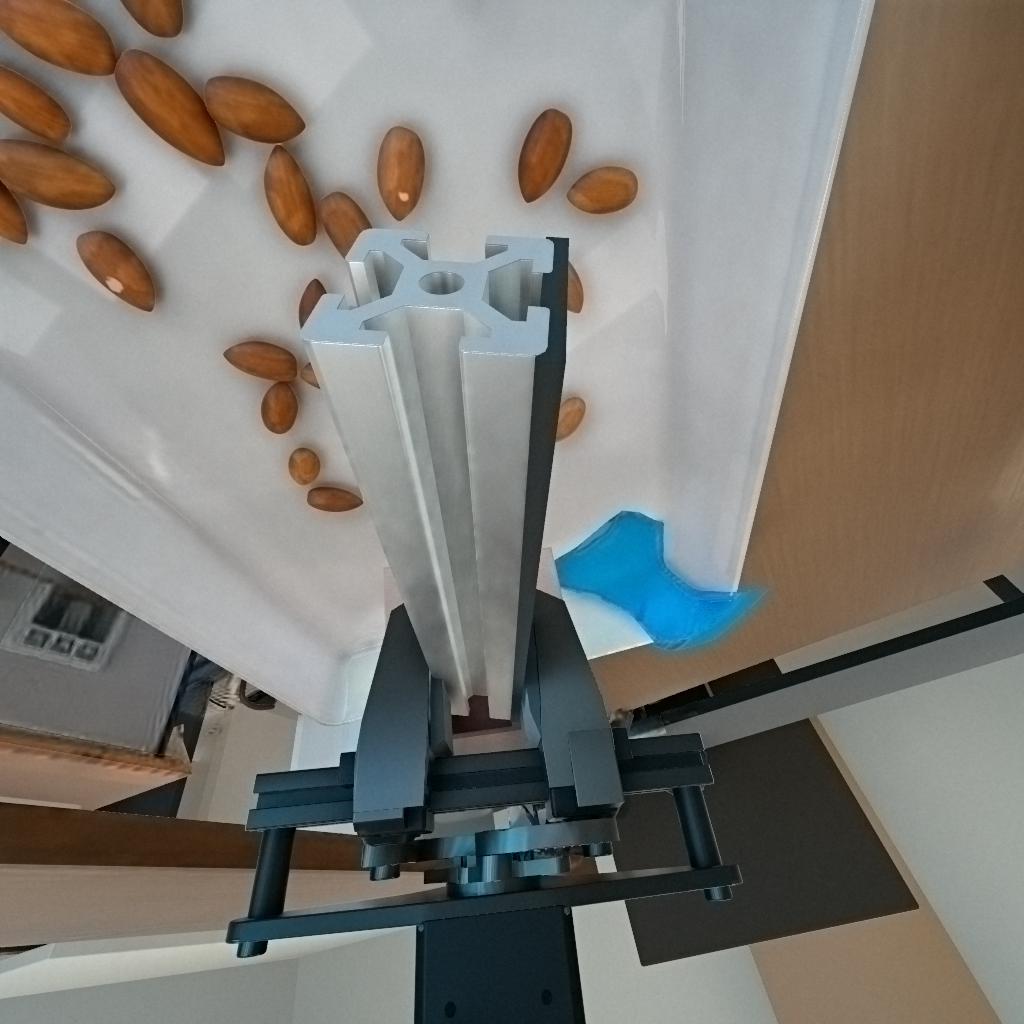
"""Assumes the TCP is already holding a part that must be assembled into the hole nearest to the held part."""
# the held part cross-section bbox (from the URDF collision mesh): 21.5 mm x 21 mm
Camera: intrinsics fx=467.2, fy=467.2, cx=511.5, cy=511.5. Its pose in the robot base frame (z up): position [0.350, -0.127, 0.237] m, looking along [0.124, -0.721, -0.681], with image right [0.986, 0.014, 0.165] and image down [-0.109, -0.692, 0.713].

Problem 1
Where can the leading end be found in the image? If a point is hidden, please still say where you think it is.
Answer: x=485, y=682
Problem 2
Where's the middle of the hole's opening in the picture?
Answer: x=473, y=691
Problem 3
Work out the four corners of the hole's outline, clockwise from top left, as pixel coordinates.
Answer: x=432, y=660, x=505, y=649, x=516, y=725, x=438, y=738
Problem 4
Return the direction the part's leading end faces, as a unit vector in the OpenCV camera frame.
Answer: [-0.02, 0.59, 0.81]
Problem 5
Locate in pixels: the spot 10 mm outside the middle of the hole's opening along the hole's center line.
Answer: x=472, y=686
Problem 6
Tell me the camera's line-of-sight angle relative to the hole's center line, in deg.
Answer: 10
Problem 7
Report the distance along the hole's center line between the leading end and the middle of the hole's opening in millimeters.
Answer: Hard to tell when looking along the axis: about 2 to 19 mm. A side view would help.
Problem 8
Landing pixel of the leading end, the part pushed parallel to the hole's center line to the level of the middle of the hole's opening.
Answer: x=485, y=691
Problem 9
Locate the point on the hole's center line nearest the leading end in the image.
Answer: x=472, y=682
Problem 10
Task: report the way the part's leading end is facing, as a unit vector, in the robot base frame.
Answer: [0.02, -0.99, -0.13]
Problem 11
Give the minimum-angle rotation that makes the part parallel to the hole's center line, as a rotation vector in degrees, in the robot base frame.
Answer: [6, 0, -1]
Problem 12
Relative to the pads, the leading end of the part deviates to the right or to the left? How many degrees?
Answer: 0 degrees
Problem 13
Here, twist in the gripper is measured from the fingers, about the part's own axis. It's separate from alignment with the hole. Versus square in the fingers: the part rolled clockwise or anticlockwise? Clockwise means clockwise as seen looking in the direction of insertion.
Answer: Clockwise
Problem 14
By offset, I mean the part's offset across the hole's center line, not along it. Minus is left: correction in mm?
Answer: -3.9 mm
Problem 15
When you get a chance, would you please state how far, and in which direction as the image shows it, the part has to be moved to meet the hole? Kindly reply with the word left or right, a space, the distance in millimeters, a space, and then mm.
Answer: left 3.9 mm
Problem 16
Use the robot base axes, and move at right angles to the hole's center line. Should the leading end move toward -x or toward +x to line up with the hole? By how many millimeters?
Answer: 3.9 mm -x
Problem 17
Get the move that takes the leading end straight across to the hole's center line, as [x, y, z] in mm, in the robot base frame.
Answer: [-3.9, 0.1, -0.3]
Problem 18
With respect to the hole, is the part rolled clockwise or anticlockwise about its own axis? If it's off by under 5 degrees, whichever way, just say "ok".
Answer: Clockwise
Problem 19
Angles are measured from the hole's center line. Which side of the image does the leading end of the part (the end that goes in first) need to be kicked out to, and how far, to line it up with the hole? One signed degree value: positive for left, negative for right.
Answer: 2°
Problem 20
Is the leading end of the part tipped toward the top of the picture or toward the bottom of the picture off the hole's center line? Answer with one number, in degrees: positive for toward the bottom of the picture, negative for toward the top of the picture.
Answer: 6
